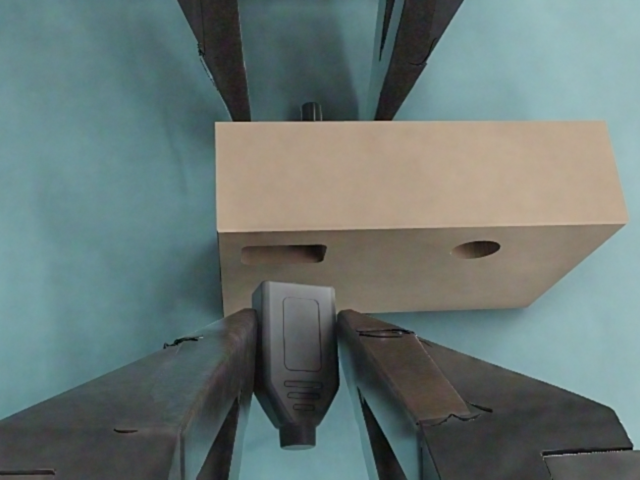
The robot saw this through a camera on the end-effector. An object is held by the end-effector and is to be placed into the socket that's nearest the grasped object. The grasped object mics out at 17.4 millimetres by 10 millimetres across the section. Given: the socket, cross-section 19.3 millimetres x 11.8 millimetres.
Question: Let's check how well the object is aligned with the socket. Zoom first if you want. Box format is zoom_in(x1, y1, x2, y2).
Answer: zoom_in(130, 200, 410, 480)
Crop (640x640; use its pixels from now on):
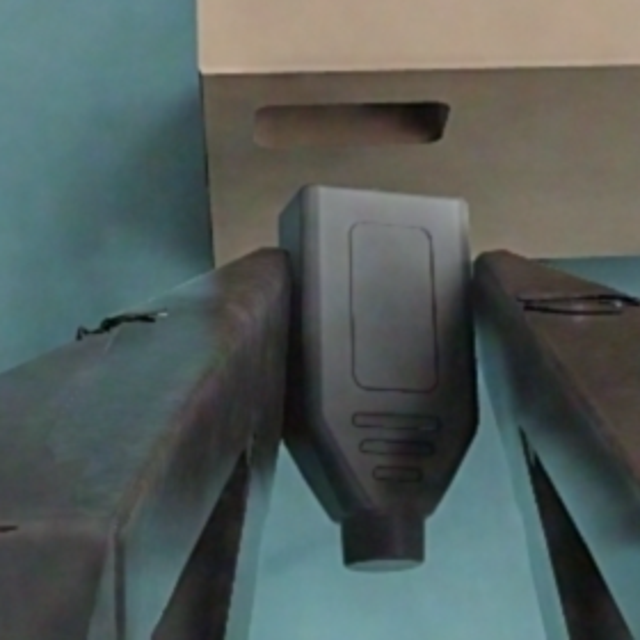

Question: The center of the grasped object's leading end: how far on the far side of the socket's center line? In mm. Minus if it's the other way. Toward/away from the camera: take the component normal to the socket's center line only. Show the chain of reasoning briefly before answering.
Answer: Leading end at (372, 203), socket at (351, 125)
Gap along the axis ≈ 8.2 mm
Pushed straight in, it lands at (368, 126)
Its miss has a component of 1.7 px away from the camera
Scale that way ≈ 3.57 px/mm
Offset = 1.7 / 3.57 = 0.5 mm
So: 0.5

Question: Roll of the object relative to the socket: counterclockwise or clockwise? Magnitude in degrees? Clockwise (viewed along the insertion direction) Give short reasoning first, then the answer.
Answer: Across its leading end, its midline runs from (287, 195) to (453, 210)
Matched to the socket, that would run from (284, 203) to (459, 202)
So it's rolled about 15° clockwise
So: 15 degrees clockwise

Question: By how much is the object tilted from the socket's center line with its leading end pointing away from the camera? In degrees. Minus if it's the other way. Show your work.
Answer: If it were straight, the object would be seen about 72° from end-on
It's seen about 69° from end-on
Its back end leans 72 - 69 = 3° toward the camera, so its leading end points away from the camera
So: 3

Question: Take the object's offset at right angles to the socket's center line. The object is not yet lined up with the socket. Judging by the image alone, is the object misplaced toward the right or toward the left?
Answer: Toward the right

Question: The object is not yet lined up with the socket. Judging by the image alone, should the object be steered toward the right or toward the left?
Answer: Toward the left

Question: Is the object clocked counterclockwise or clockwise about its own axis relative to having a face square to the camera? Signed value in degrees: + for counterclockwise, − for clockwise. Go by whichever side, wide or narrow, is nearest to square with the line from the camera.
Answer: -20

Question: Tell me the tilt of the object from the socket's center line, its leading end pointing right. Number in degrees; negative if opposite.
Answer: 1

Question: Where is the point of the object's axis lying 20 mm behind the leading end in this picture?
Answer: (378, 402)

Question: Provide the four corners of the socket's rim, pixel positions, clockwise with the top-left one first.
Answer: (254, 105), (452, 101), (440, 143), (254, 148)

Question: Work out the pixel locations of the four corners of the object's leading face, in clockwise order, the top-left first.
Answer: (302, 176), (472, 193), (436, 227), (273, 213)

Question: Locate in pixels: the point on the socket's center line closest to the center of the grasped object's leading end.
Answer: (354, 202)

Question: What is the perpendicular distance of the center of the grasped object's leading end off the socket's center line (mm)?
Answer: 1.8
